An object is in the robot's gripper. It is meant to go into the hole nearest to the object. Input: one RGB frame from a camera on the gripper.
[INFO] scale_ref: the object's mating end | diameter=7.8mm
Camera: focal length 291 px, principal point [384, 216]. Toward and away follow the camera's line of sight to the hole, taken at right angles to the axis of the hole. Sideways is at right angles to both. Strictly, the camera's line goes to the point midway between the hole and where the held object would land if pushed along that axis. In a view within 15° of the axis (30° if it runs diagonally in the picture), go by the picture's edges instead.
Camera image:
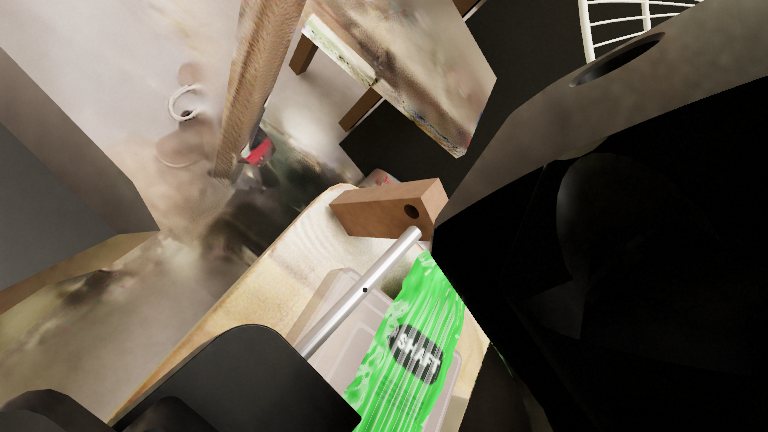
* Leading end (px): [416, 230]
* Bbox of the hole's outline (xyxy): [403, 204, 419, 219]
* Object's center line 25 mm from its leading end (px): [384, 264]
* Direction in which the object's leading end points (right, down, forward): [0.65, -0.62, 0.43]
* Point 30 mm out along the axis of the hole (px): [375, 251]
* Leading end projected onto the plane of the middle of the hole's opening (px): [421, 224]
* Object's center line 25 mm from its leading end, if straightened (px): [387, 264]
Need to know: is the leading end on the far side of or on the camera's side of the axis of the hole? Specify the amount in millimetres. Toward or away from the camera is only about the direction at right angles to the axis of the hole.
2.9 mm to the far side
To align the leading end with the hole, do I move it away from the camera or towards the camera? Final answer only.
Towards
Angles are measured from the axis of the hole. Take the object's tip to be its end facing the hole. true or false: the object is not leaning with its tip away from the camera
true
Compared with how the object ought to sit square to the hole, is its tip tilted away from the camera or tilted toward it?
Toward it
